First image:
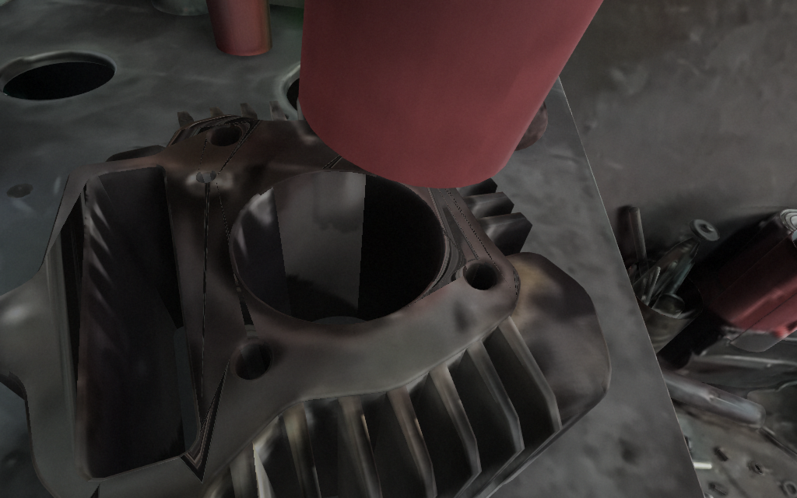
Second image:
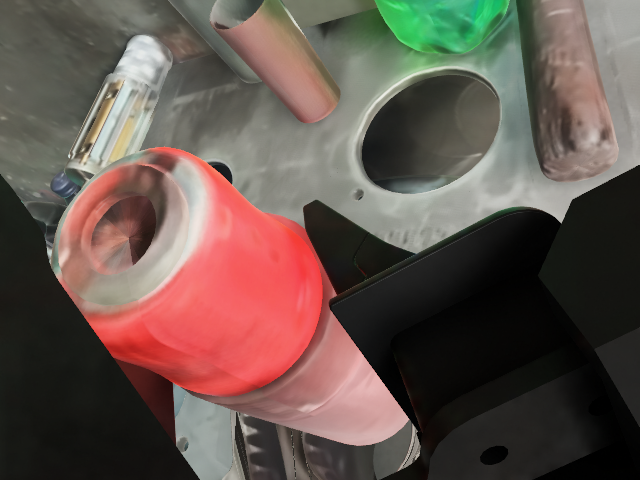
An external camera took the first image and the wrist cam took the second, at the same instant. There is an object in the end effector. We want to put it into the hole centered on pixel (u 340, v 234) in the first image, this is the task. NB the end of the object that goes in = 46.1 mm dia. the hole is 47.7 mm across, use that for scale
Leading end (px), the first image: (410, 108)
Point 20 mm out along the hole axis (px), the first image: (341, 164)
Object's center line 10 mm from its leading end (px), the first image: (424, 64)
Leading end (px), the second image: (360, 380)
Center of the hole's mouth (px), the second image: (355, 429)
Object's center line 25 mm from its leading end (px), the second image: (337, 365)
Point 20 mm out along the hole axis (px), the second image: (332, 418)
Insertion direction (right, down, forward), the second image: [0.48, 0.44, 0.76]
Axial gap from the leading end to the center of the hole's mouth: 26 mm
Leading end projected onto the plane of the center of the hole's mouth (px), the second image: (387, 396)
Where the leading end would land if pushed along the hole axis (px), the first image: (398, 201)

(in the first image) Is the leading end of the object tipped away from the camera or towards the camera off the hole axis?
Away

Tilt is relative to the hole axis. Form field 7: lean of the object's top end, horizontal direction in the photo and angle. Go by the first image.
Right, 8°

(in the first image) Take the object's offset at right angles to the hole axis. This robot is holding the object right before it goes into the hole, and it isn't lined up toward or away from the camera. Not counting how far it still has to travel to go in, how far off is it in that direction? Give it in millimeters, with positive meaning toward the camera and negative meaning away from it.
-13 mm

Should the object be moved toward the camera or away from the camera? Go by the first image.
toward the camera

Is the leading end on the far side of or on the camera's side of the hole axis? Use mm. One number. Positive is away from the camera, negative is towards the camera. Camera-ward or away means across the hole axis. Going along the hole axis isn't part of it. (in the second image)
-7

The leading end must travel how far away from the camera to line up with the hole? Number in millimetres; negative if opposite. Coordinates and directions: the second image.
7
